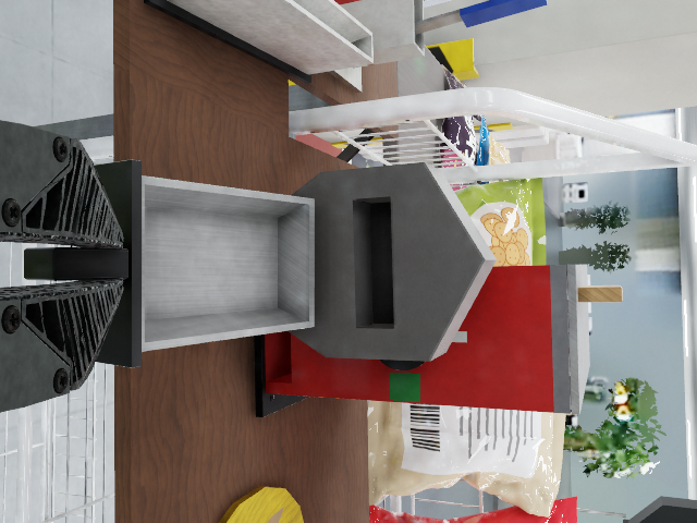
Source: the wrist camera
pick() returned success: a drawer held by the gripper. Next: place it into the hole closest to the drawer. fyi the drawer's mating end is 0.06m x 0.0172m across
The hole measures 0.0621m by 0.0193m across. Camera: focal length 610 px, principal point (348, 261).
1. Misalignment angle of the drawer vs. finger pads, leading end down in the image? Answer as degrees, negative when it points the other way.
0
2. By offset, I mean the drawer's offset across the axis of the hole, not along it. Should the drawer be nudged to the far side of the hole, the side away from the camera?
No
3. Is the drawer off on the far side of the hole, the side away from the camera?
Yes
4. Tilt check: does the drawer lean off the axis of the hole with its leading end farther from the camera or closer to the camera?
closer
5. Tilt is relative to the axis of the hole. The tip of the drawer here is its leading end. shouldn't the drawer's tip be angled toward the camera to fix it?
no
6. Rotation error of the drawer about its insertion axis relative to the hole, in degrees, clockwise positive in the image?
+2
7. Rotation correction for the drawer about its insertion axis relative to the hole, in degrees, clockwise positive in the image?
-2
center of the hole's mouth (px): (373, 263)
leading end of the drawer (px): (300, 262)
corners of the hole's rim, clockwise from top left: (352, 199), (390, 196), (394, 328), (356, 328)
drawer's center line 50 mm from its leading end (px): (222, 263)
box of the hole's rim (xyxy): [352, 196, 394, 328]
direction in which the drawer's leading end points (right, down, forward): [0.57, 0.00, 0.82]
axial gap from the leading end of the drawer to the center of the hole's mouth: 13.6 mm
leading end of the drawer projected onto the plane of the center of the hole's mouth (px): (313, 262)
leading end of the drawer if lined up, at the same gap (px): (362, 263)
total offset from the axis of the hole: 31.7 mm
